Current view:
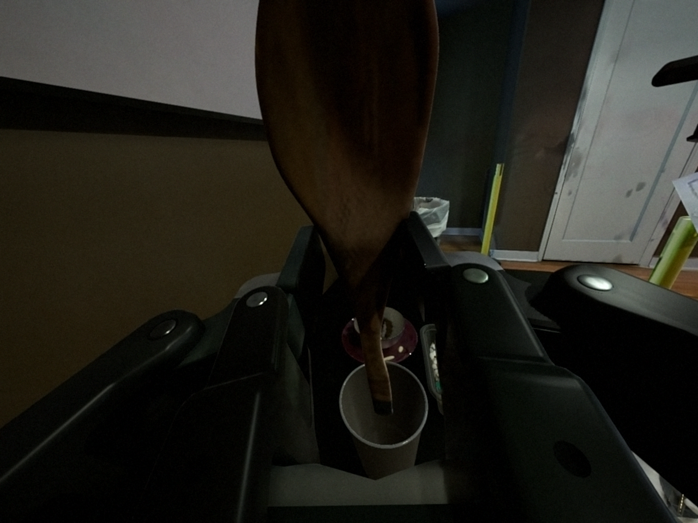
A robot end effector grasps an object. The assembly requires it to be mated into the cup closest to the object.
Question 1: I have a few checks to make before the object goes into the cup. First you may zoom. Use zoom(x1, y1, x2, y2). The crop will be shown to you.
zoom(260, 253, 530, 523)
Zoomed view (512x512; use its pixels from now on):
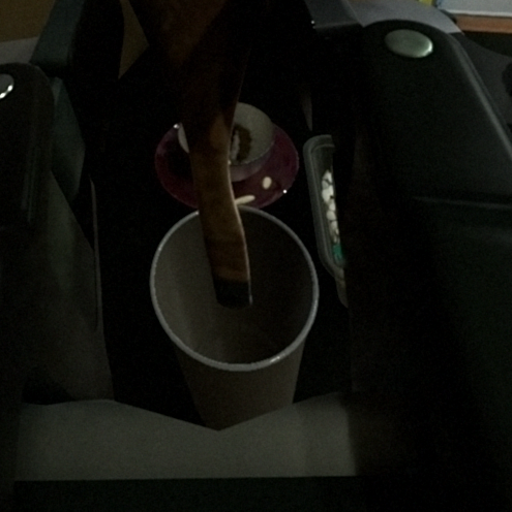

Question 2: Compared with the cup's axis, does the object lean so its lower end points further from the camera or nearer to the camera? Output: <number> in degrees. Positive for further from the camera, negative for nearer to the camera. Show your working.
If it were straight, the object would be seen about 31° from end-on
It's seen about 15° from end-on
Its rear end leans 31 - 15 = 16° nearer to the camera, so its lower end points further from the camera
Final answer: 16

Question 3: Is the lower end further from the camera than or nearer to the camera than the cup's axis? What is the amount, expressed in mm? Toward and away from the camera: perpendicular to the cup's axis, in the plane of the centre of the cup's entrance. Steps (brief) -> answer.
Lower end at [236, 304], cup at [231, 271]
Gap along the axis ≈ 0.8 mm
Pushed straight in, it lands at [236, 305]
Its miss has a component of 33.6 px nearer to the camera
Scale that way ≈ 1.77 px/mm
Offset = 33.6 / 1.77 = 19.0 mm
Final answer: nearer, 19.0 mm

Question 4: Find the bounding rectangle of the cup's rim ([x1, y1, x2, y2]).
[153, 206, 313, 363]

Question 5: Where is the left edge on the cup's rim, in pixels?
[153, 272]

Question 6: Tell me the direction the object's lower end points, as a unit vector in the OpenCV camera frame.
[0.14, 0.76, 0.63]

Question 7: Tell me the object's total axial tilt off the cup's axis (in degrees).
16 degrees
